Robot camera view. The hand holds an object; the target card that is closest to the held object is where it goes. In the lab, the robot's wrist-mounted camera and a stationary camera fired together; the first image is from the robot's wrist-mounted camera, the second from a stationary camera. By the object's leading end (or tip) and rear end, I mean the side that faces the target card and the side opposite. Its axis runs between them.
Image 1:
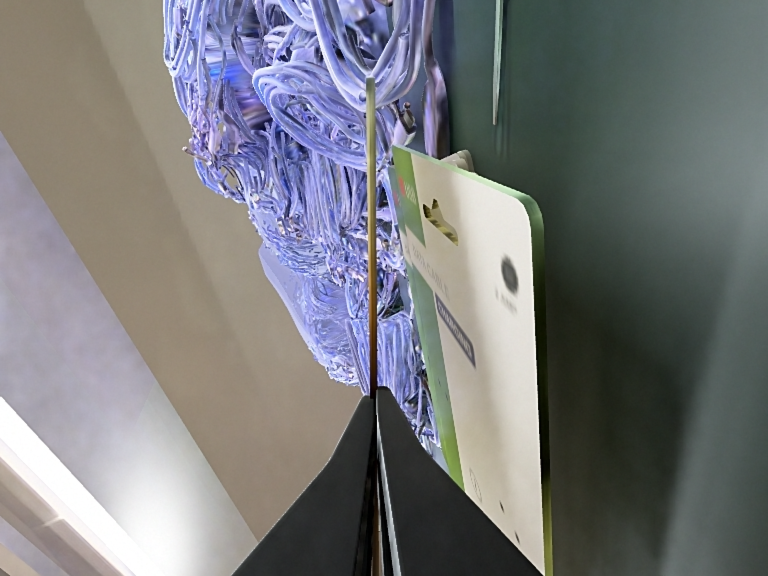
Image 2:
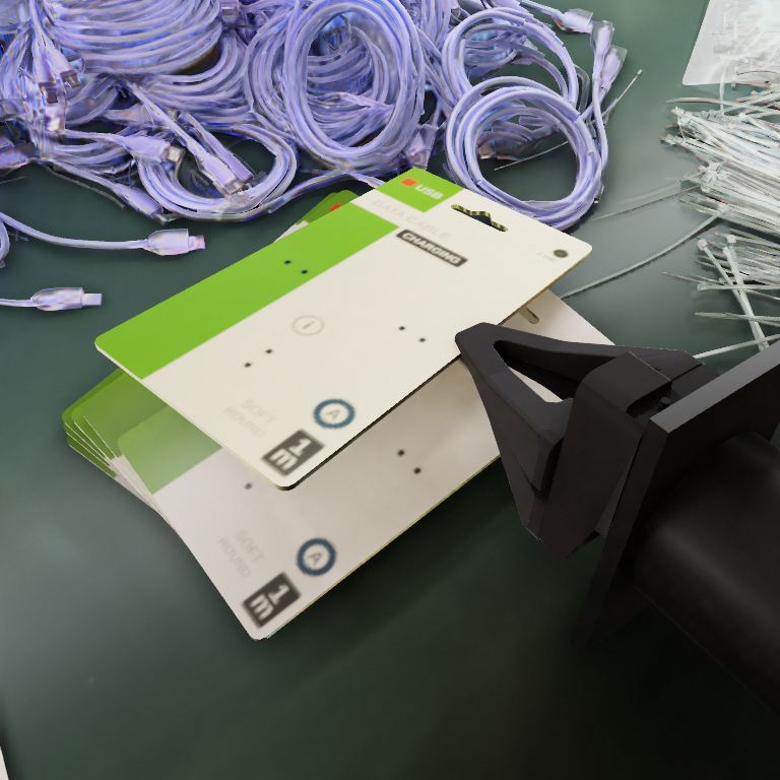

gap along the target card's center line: 25.6 mm
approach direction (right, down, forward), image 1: [0.96, -0.25, 0.09]
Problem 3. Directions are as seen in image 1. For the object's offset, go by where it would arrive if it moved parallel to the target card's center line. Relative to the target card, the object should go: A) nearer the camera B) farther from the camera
A
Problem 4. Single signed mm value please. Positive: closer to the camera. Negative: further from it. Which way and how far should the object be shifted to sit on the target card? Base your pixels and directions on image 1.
9.1
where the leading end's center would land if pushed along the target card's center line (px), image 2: (369, 332)
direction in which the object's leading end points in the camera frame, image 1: [1.00, -0.01, 0.03]
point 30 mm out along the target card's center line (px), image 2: (374, 350)
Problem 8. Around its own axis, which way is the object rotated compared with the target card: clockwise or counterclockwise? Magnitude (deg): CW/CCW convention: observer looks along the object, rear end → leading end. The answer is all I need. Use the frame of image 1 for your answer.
10° counterclockwise
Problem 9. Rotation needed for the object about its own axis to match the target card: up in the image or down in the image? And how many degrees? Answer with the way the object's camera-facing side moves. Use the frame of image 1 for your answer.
10° down
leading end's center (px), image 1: (375, 362)
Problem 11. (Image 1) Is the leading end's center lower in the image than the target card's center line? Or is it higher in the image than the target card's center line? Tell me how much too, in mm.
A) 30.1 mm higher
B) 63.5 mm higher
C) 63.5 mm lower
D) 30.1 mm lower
A
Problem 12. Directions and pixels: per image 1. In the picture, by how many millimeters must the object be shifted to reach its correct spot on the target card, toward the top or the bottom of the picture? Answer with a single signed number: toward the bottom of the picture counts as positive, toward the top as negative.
+30.1 mm
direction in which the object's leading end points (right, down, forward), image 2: [-0.04, 0.73, 0.68]
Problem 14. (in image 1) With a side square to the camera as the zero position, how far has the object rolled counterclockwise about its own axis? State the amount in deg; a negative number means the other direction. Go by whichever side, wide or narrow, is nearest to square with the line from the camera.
-25
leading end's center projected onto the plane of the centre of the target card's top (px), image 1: (437, 345)
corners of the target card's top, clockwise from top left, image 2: (108, 440), (462, 217), (631, 352), (256, 645)
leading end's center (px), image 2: (366, 292)
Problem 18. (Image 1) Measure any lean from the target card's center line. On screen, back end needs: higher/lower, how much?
Lower, 14°
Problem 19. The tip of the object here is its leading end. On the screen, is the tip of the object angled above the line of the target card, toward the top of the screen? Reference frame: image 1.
No
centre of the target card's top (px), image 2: (377, 395)
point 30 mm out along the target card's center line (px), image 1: (385, 447)
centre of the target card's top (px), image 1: (466, 423)
